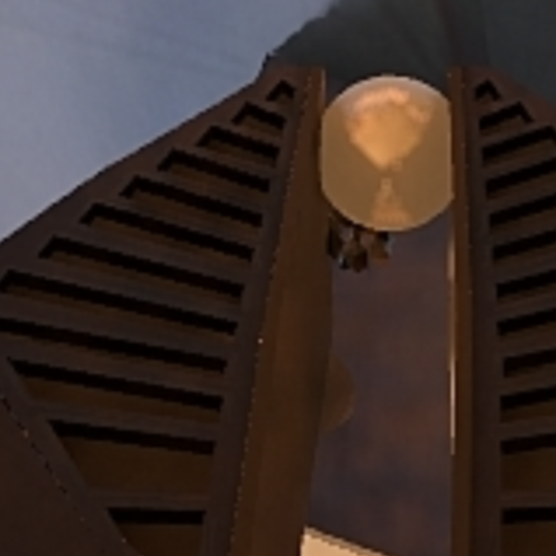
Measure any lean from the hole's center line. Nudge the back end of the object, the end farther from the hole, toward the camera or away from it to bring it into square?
Away from it
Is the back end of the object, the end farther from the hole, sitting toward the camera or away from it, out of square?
Toward the camera
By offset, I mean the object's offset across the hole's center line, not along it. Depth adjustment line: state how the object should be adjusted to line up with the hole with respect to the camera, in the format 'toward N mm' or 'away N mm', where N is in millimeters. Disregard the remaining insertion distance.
away 4 mm
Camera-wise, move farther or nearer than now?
Farther
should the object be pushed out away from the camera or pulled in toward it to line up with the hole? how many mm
pushed out away from the camera, 4 mm
